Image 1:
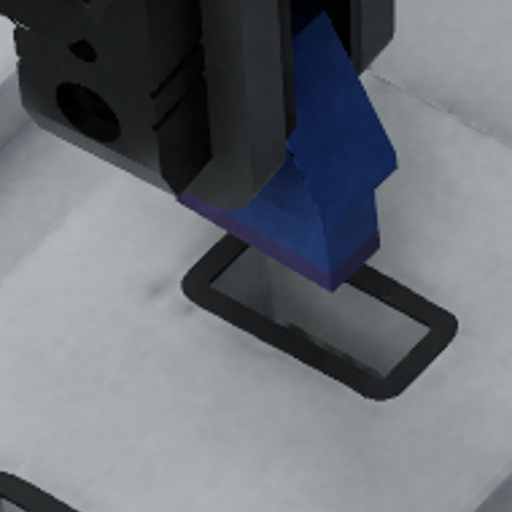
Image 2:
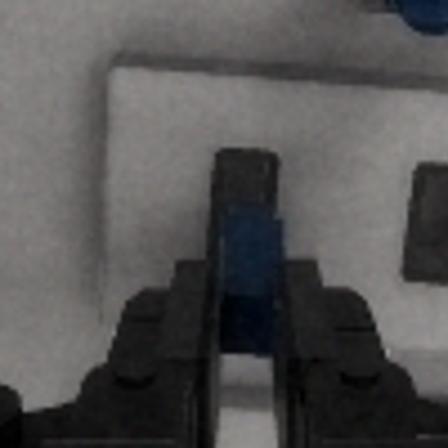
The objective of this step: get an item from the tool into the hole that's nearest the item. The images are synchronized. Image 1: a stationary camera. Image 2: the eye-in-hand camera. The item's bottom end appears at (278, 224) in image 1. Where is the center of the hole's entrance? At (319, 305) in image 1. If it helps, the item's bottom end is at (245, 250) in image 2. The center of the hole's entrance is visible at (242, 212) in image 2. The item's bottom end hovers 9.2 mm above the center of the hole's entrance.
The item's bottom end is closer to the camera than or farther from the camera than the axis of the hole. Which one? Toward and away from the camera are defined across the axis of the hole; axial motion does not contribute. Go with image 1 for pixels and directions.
farther
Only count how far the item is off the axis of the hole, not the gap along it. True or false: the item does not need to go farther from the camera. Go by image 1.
True
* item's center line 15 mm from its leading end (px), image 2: (247, 288)
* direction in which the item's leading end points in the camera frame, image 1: [0.09, 0.65, 0.76]
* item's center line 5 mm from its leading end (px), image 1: (272, 187)
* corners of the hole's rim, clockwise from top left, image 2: (225, 159), (268, 162), (259, 263), (217, 261)
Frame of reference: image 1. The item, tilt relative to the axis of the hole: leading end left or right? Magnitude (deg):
0.6° right
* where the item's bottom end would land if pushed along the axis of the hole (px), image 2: (244, 229)
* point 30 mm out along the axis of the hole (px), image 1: (291, 72)
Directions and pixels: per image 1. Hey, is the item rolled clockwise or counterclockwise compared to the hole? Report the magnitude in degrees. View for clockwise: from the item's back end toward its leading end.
2.0° clockwise
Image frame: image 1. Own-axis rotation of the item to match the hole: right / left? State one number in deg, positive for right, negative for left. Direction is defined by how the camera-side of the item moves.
2.0
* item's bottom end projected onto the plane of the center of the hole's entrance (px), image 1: (286, 294)
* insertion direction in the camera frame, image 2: [-0.03, -0.30, 0.95]
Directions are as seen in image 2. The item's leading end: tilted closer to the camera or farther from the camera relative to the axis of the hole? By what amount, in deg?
0.1° farther
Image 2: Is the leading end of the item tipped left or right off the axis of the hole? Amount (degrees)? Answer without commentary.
1.0° left
